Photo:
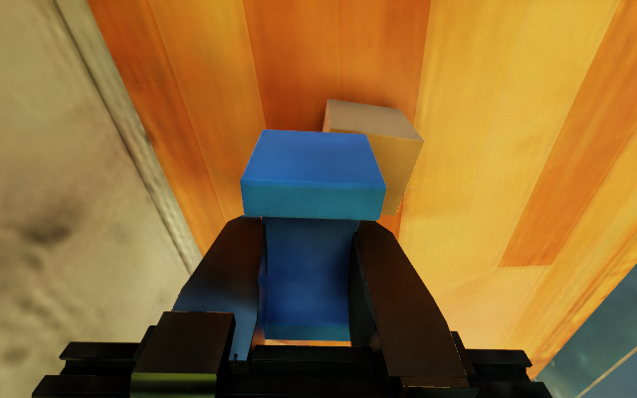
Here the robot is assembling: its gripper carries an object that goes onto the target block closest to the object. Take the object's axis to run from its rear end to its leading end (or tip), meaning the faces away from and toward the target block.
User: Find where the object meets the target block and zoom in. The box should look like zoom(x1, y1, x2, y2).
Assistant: zoom(200, 40, 510, 350)
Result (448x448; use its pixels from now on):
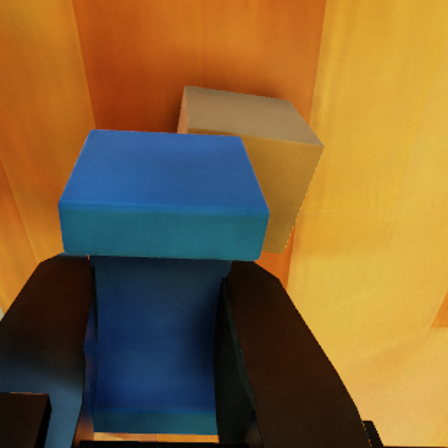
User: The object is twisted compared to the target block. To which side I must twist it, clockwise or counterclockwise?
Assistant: Clockwise
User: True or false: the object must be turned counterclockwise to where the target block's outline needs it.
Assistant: False
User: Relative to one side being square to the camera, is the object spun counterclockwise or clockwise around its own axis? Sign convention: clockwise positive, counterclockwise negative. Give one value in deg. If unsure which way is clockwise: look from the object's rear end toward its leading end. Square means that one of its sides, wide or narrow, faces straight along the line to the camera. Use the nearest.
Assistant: 1
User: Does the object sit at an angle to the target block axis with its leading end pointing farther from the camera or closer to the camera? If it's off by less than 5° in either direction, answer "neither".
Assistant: neither
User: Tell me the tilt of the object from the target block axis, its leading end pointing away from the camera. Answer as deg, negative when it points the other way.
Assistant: 1
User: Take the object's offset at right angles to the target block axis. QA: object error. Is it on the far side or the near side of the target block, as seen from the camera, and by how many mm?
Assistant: Far side, 11 mm
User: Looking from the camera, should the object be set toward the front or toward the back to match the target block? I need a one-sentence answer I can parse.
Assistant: It should be set toward the front.
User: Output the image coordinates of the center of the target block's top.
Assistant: (240, 198)
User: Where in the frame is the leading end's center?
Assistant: (160, 252)
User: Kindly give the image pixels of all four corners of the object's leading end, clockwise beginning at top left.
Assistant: (89, 127), (241, 134), (209, 338), (103, 335)
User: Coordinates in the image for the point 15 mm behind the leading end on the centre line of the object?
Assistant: (159, 296)
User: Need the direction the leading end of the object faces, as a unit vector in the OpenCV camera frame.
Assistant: [-0.01, -0.57, 0.83]
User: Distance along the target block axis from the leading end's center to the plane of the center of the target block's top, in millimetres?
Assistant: 3 mm
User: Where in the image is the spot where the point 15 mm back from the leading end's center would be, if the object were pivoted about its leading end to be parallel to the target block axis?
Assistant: (158, 297)
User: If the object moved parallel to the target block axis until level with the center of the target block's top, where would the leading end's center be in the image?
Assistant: (160, 245)
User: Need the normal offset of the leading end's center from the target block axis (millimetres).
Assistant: 22
